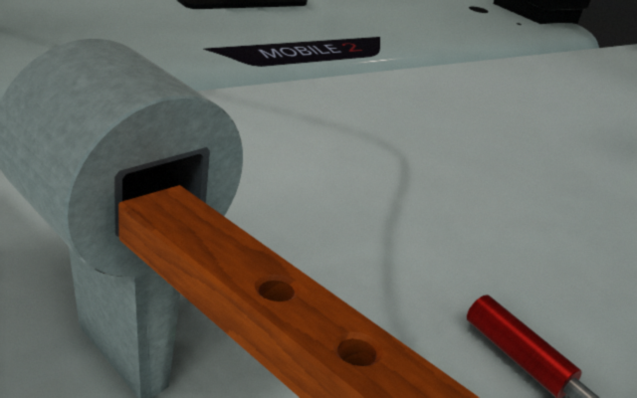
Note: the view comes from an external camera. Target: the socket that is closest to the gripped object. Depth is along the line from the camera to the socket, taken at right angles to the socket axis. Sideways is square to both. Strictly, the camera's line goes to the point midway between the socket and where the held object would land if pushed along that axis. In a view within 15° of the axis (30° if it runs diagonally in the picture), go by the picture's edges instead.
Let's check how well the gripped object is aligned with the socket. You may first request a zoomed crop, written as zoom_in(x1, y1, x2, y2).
zoom_in(0, 28, 370, 398)
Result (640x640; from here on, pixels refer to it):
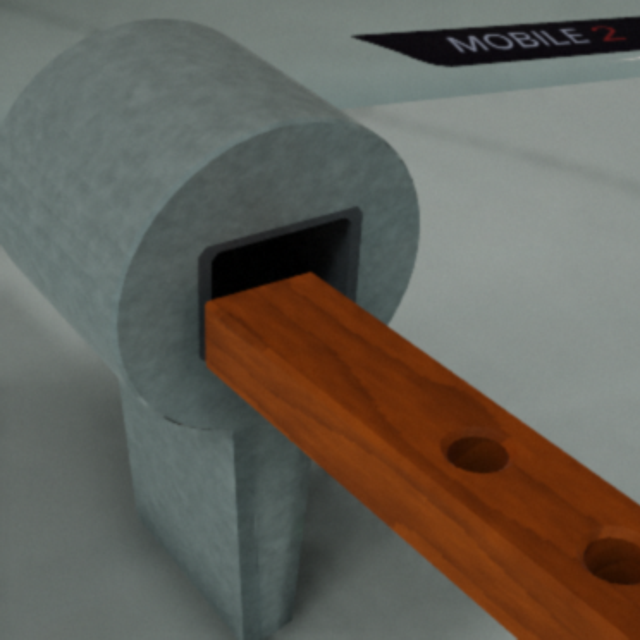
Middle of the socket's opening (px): (283, 283)
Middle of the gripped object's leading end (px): (258, 317)
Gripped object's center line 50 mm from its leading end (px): (525, 526)
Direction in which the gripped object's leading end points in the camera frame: [-0.70, -0.42, 0.58]
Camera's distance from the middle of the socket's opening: 15.4 cm
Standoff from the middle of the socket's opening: 4 mm
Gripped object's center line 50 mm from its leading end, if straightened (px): (518, 550)
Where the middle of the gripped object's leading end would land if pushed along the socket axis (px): (243, 303)
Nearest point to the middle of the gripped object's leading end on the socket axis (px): (298, 296)

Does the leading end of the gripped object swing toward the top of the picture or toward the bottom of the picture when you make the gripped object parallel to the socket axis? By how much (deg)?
Up, 2.6°

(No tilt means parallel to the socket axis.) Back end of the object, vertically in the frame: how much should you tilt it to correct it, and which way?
2.6°, down

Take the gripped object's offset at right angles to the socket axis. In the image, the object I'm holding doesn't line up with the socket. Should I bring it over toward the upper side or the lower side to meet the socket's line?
upper

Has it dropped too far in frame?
Yes

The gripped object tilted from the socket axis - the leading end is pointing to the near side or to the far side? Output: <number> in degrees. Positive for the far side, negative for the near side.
2.4

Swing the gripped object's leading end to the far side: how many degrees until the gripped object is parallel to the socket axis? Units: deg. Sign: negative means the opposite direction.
-2.4

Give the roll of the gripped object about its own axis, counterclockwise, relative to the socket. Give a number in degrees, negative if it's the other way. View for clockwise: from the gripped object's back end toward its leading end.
-1.7

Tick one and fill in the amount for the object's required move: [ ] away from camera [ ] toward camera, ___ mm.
Away from camera, 3 mm

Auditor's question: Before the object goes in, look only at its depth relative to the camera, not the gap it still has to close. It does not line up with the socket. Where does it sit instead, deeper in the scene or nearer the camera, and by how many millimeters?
Nearer the camera, 3 mm
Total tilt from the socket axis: 3.6°
